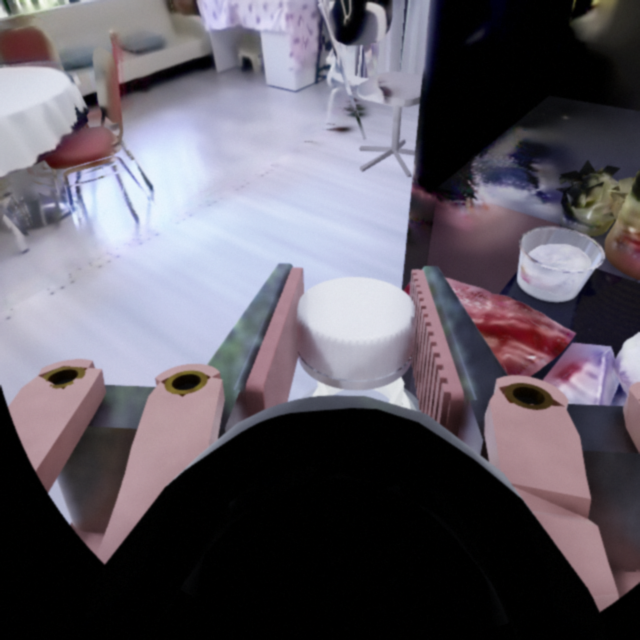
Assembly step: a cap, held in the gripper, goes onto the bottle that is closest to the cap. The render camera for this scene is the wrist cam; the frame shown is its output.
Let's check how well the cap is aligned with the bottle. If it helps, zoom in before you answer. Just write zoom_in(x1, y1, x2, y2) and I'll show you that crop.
zoom_in(280, 260, 490, 470)
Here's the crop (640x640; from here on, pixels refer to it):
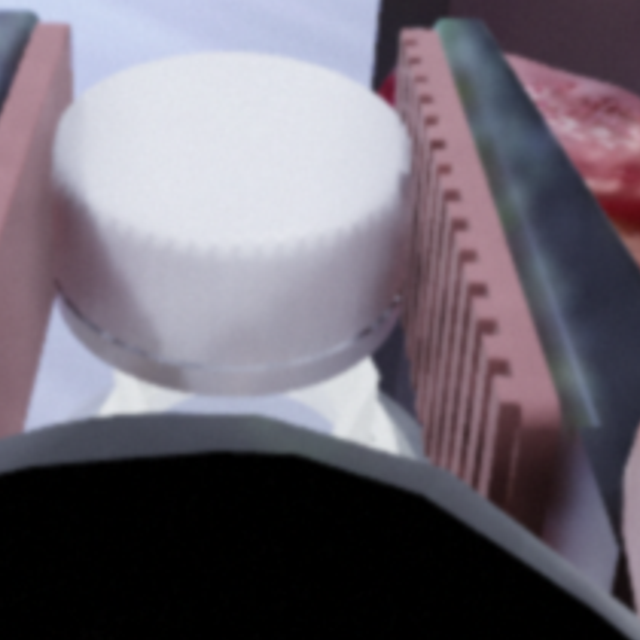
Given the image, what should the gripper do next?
Tilt the cap's tail end 10 degrees closer to the camera, pivoting on its lower end. Move the cap 2 mm right and 2 mm farther from the camera. Then push it straight on.
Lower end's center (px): [226, 278]
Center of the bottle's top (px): [244, 367]
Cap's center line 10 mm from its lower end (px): [229, 184]
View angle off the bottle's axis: 39 degrees
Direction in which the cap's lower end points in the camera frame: [0.02, 0.83, 0.56]
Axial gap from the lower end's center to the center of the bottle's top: 14 mm
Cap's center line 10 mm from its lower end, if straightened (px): [227, 197]
